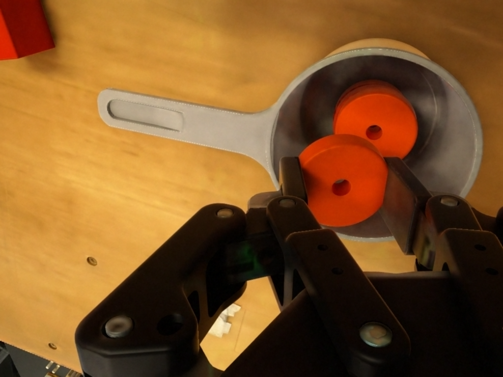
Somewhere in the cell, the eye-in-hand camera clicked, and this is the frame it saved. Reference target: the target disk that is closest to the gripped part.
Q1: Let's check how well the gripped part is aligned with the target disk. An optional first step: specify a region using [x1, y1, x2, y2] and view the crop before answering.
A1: [210, 40, 420, 250]
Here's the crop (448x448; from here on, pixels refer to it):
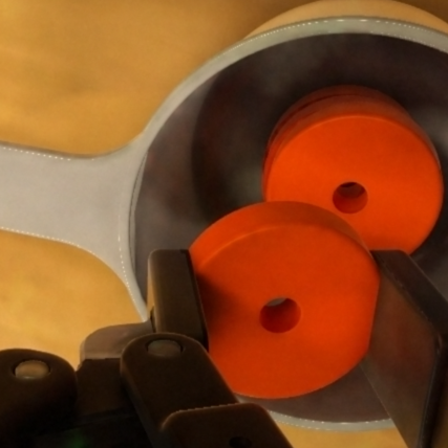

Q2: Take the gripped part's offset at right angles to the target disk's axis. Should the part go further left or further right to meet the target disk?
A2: right

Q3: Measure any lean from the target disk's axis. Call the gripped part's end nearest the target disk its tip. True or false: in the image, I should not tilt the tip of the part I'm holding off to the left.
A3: True

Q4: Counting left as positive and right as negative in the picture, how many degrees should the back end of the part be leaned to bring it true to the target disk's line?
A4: 15°

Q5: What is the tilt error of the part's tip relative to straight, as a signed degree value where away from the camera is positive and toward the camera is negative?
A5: -2°

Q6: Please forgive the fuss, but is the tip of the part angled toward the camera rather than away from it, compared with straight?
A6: Yes

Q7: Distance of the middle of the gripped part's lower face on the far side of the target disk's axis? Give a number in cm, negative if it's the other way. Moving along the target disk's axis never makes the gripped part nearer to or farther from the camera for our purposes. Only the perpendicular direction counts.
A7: 0.54

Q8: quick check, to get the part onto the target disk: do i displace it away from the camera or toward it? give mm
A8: toward the camera, 5.4 mm

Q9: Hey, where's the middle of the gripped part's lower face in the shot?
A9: [272, 289]

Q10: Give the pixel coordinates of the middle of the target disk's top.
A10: [352, 197]

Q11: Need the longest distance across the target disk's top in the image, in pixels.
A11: 178 px

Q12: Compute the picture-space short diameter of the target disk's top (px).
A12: 159 px

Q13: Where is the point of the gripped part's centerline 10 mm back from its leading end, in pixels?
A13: [282, 317]

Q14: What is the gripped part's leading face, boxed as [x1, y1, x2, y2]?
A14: [174, 199, 372, 369]

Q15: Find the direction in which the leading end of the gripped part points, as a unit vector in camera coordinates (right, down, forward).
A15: [0.00, -0.52, 0.85]

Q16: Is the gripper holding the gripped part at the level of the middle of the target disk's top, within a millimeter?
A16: no

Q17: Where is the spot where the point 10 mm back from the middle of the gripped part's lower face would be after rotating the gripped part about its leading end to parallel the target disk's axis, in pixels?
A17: [267, 313]

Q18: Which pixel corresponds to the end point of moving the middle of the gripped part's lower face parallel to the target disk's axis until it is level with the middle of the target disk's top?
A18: [288, 214]

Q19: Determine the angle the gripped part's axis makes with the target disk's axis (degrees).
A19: 15°
